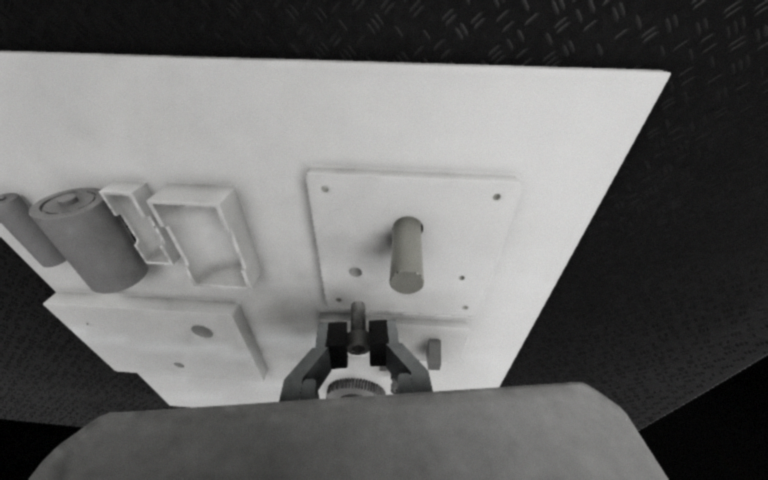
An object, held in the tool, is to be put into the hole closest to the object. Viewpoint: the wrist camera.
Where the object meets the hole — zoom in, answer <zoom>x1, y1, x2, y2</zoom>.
<zoom>310, 230, 420, 340</zoom>
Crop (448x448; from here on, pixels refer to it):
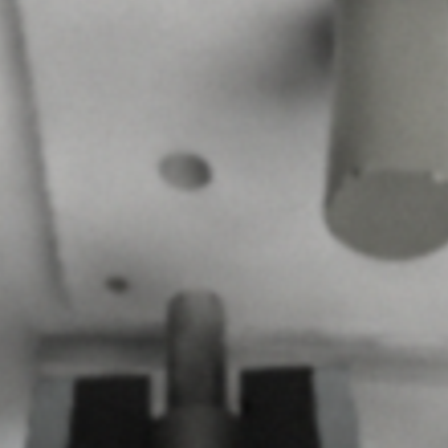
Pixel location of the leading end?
x=196, y=306
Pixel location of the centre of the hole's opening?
x=184, y=172
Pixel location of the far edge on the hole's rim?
x=181, y=190
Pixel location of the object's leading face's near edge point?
x=199, y=288
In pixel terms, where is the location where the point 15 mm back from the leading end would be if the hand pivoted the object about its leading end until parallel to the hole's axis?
x=181, y=393
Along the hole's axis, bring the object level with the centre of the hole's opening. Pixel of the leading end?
x=216, y=184
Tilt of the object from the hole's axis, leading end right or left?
Left
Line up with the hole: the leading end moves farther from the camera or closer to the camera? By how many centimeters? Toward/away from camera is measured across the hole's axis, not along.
0.13 cm closer
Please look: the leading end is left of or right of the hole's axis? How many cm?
0.54 cm right
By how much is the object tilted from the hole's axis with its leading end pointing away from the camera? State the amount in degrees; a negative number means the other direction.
-1
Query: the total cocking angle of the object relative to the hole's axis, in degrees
8
